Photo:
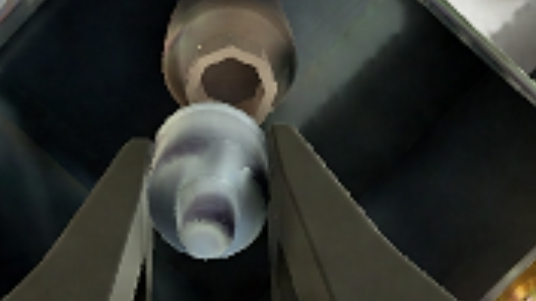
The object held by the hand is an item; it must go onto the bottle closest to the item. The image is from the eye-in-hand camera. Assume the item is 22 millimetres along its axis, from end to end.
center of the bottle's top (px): [230, 91]
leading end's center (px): [211, 160]
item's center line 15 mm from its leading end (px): [209, 208]
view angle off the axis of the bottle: 18°
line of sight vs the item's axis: 22°
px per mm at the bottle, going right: 7.1
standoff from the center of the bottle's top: 2.6 mm
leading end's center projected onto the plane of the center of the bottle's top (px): [212, 152]
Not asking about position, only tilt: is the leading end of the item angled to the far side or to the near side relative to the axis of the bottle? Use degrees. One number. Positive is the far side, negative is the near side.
0
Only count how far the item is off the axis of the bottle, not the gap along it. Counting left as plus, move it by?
-2.2 mm
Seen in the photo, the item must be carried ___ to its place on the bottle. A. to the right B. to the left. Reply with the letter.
A
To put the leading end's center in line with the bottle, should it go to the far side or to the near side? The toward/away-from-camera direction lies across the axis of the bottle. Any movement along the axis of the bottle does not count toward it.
near side
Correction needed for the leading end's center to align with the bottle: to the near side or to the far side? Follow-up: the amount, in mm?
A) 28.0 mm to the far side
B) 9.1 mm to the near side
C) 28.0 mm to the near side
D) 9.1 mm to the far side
B
